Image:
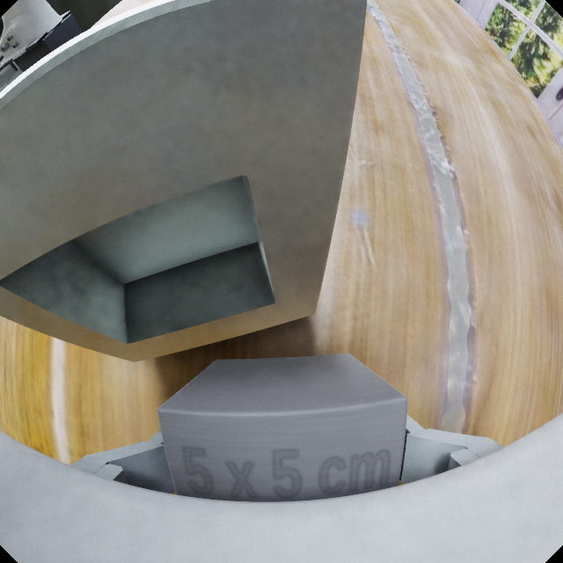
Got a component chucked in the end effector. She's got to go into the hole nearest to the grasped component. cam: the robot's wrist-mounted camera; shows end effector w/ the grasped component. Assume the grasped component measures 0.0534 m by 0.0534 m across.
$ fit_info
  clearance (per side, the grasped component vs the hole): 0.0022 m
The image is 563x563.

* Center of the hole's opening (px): (156, 296)
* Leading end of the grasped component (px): (282, 375)
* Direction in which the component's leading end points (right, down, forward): [-0.05, -1.00, 0.08]
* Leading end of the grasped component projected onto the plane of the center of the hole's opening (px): (260, 301)
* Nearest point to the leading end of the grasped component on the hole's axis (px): (170, 395)
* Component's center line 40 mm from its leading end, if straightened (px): (320, 498)

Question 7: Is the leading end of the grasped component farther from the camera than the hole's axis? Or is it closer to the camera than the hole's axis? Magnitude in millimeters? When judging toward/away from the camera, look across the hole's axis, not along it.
Farther, 17.3 mm

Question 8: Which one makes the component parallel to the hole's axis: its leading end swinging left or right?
Left

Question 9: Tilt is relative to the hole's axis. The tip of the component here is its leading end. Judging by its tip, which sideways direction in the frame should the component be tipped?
Left

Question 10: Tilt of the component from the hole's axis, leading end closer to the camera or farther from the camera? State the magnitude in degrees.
Closer, 22°

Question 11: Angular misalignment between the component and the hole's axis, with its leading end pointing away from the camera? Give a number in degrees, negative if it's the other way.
-22
